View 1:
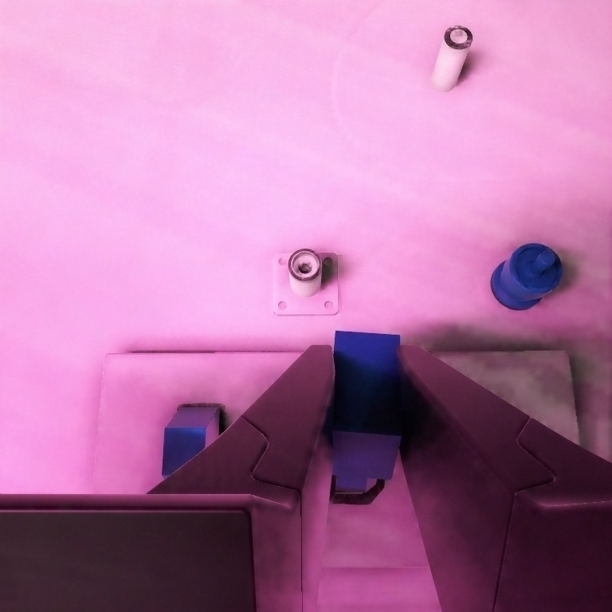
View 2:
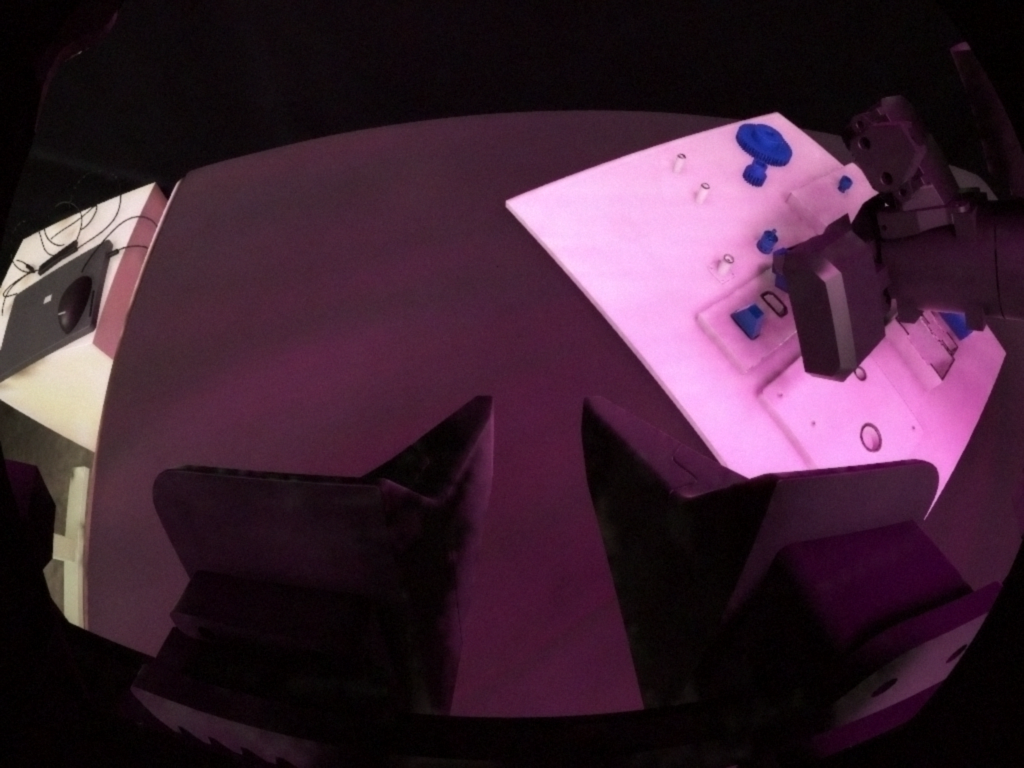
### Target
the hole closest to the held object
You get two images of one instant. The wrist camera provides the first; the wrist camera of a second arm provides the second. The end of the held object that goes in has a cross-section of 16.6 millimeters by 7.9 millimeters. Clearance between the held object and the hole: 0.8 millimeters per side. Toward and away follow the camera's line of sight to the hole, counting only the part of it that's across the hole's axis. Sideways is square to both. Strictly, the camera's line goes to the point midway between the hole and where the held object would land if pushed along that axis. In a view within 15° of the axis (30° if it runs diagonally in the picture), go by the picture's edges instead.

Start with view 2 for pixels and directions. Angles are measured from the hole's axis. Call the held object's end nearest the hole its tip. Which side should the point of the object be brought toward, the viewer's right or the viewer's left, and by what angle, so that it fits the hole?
The viewer's left, 26°
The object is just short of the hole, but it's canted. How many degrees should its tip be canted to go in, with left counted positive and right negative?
+26°
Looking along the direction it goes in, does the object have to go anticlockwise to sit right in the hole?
Yes
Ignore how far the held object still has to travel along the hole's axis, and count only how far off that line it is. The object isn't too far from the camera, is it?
No, it isn't.
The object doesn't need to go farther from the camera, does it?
Yes, it does.
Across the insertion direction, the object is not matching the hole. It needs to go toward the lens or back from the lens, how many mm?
Back from the lens, 0.9 mm.
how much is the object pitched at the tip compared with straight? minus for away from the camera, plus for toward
+5°
